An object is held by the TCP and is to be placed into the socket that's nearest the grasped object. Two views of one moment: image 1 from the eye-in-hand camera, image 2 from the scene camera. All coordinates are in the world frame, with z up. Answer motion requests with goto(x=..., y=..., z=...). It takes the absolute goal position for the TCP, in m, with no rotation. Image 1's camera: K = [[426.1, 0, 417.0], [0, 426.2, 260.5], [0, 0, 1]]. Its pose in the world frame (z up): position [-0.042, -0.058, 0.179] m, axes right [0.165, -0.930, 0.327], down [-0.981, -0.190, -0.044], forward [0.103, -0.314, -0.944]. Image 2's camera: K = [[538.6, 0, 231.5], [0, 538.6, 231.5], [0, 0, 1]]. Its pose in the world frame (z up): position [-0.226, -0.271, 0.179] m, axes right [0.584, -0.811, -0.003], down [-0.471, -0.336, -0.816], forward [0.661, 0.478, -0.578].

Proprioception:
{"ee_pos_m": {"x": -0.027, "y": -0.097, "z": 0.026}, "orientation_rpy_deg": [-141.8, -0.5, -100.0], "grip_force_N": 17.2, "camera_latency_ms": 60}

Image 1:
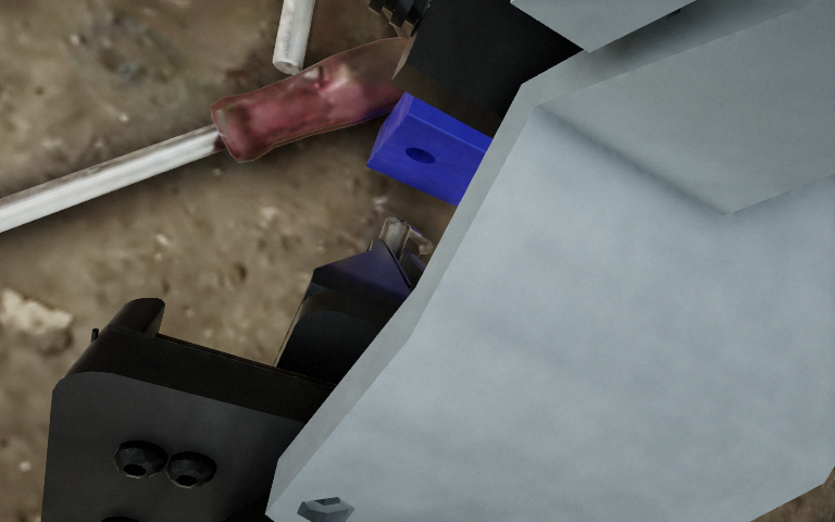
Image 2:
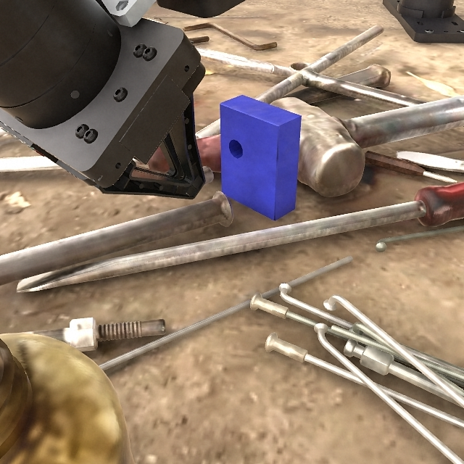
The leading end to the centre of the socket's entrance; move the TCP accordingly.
goto(x=-0.002, y=-0.099, z=0.032)
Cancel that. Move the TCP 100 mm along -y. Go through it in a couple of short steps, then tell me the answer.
Now at {"x": -0.027, "y": -0.097, "z": 0.026}
Move by {"x": 0.000, "y": -0.100, "z": 0.000}
x: -0.027 + 0.000 = -0.027
y: -0.097 - 0.100 = -0.197
z: 0.026 + 0.000 = 0.026
So: goto(x=-0.027, y=-0.197, z=0.026)
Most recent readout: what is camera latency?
60 ms
